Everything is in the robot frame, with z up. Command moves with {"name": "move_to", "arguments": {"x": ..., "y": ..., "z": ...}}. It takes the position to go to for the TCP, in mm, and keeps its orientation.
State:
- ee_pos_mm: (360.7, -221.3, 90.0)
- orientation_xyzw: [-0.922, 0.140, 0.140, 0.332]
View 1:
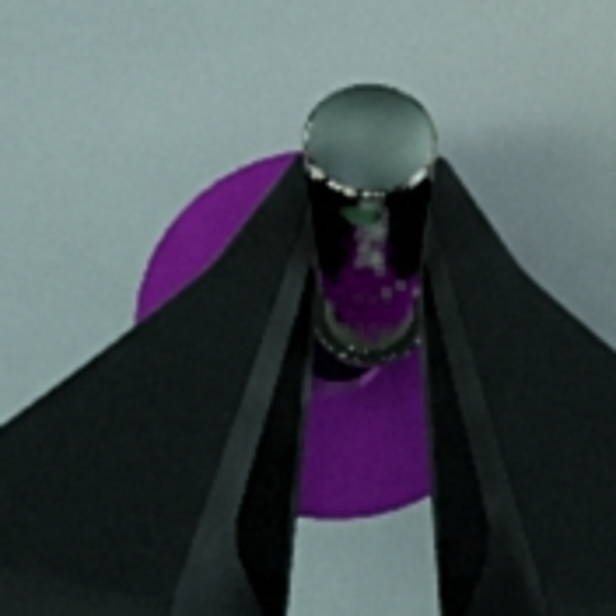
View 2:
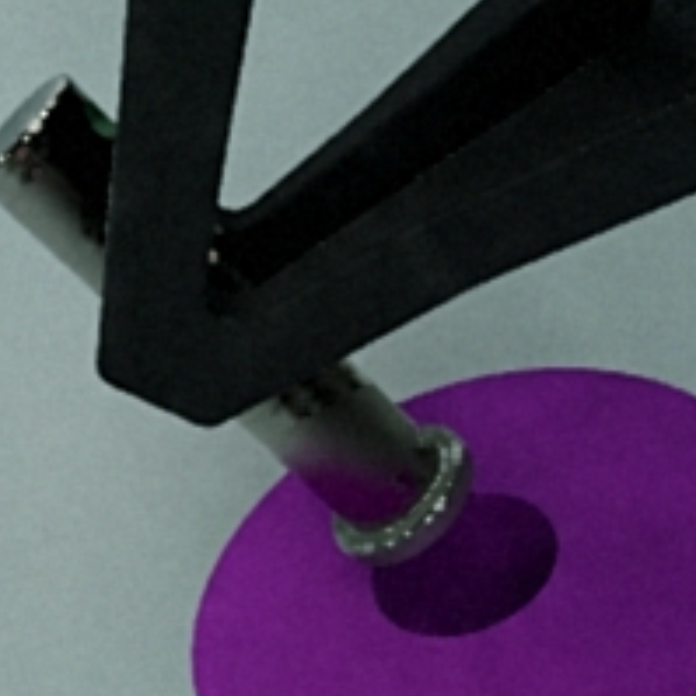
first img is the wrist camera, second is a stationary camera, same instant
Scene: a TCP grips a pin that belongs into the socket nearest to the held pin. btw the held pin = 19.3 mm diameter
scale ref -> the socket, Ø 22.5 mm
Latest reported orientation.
[-0.922, 0.140, 0.140, 0.332]
